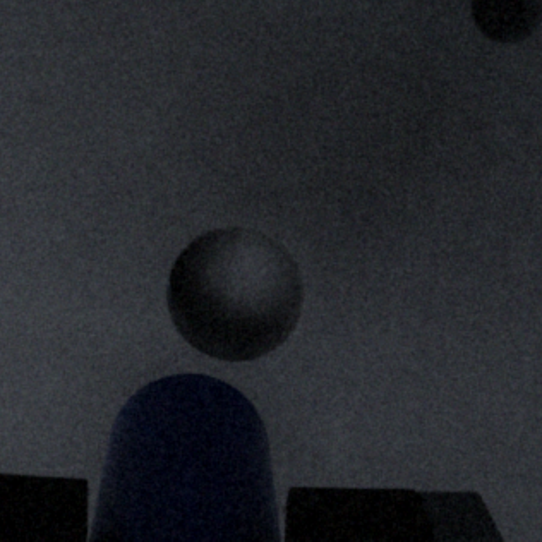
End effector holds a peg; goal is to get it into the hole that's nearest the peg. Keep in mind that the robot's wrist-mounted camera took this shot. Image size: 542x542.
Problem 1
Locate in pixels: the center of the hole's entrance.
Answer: [236, 293]

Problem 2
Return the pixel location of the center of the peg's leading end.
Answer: [188, 450]

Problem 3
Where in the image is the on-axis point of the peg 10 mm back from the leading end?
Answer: [186, 502]

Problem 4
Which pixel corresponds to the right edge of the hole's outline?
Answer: [304, 290]

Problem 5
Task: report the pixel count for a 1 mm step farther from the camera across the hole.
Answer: 7.8

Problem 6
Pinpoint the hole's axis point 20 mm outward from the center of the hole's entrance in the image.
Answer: [243, 354]

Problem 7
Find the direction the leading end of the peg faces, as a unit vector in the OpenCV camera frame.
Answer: [0.00, -0.05, 1.00]

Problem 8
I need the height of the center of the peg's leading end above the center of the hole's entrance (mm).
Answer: 29.3

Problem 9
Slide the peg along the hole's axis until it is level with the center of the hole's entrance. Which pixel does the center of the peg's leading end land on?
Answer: [189, 342]

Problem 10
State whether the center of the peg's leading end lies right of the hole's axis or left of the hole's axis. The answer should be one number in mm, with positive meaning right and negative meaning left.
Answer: -6.1

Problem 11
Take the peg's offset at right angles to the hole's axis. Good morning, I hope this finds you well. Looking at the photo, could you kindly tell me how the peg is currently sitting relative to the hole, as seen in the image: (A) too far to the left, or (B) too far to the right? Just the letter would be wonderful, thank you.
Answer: A

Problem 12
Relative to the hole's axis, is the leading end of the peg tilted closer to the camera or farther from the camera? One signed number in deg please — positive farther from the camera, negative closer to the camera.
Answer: 0

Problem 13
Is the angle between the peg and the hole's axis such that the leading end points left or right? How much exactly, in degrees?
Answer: 1° right

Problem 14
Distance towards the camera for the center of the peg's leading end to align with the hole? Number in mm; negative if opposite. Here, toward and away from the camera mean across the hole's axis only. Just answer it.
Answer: +5.9

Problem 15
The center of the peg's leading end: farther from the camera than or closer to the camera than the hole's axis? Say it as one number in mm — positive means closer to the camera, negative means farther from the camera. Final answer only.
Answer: -5.9
